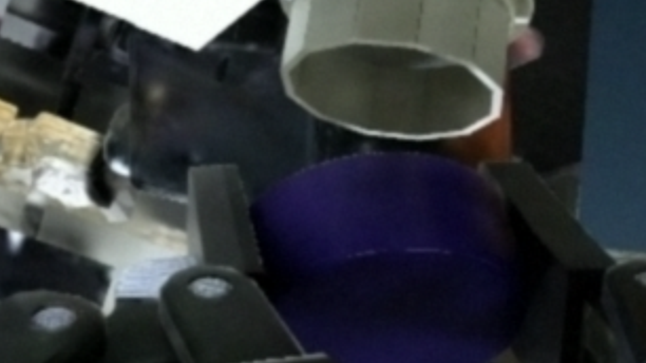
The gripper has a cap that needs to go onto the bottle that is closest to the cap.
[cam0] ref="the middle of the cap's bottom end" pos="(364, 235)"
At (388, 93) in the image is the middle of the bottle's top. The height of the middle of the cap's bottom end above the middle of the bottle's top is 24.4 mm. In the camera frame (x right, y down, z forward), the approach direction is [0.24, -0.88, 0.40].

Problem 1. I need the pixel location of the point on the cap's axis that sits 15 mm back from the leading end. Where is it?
(382, 322)
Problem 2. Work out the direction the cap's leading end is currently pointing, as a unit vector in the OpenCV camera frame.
[0.01, -0.71, 0.70]
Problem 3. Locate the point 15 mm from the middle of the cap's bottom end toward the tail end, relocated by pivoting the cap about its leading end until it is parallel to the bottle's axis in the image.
(350, 332)
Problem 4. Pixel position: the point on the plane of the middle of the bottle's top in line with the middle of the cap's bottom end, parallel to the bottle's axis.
(386, 92)
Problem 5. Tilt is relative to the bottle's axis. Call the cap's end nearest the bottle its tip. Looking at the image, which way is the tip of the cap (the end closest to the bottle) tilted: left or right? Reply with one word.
left
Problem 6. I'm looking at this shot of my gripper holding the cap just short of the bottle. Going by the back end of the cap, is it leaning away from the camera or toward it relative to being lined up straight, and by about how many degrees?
Toward the camera, 18.2°
